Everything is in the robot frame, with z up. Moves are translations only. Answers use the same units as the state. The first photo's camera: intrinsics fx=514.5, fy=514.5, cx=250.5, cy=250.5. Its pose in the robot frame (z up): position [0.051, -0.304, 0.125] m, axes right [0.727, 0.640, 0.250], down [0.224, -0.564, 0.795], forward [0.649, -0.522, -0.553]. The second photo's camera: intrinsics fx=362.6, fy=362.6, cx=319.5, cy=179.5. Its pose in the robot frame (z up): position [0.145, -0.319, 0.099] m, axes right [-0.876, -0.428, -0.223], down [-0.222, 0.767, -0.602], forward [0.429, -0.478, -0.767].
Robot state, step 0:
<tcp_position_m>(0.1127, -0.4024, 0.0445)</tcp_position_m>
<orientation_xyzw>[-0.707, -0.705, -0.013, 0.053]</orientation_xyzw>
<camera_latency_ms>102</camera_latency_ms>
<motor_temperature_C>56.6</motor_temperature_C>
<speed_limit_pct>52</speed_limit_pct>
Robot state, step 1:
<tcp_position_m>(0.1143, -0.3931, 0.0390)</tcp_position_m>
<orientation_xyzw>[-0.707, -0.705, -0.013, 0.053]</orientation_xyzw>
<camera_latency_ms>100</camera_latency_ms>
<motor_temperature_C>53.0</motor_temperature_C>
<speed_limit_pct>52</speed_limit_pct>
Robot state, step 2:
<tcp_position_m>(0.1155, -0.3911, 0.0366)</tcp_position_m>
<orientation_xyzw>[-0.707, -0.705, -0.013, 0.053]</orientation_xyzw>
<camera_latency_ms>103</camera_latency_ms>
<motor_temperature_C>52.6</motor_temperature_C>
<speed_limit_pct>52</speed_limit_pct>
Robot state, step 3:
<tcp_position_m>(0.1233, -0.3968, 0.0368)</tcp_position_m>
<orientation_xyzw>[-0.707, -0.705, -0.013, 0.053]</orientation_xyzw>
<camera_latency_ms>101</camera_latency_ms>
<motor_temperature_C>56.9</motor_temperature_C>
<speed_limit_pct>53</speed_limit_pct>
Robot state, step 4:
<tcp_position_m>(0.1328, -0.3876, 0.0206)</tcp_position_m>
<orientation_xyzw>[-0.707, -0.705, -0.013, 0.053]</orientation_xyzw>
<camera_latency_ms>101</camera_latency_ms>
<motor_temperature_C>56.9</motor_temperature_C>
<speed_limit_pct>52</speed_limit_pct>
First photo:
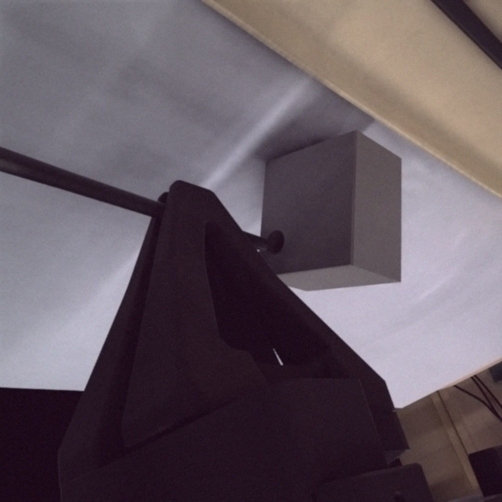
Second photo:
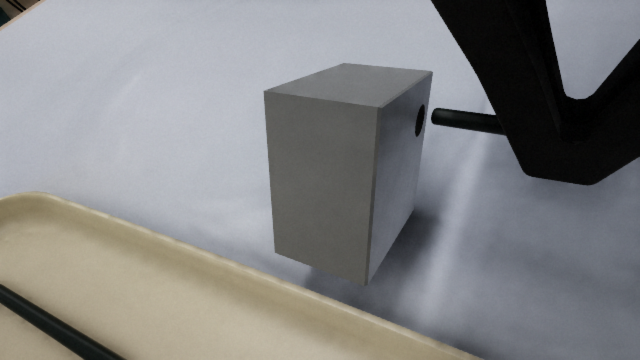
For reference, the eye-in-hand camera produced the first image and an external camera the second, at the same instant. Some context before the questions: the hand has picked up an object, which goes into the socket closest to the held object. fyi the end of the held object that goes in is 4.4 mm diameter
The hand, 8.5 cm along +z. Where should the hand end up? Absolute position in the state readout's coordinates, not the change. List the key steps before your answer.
Now at (0.1328, -0.3876, 0.0206)
Move by (0.0000, 0.0000, 0.0850)
x: 0.1328 + 0.0000 = 0.1328
y: -0.3876 + 0.0000 = -0.3876
z: 0.0206 + 0.0850 = 0.1056
=> (0.1328, -0.3876, 0.1056)

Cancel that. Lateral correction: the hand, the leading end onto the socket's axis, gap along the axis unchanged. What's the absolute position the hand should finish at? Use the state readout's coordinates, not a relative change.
(0.1328, -0.3852, 0.0205)

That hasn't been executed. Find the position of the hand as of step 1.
(0.1143, -0.3931, 0.0390)
